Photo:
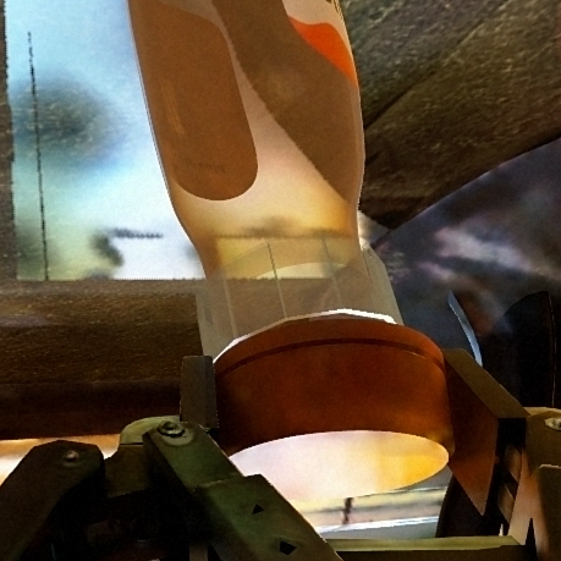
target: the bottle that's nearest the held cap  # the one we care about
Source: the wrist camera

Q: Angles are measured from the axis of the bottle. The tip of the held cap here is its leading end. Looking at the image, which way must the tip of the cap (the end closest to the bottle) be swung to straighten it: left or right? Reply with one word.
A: left

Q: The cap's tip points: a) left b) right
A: b

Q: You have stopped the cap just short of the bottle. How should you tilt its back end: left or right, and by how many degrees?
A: Right, 7°

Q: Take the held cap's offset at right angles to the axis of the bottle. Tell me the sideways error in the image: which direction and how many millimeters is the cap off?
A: Right, 3.1 mm

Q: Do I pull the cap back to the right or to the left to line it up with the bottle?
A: left

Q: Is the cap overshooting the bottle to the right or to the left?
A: right
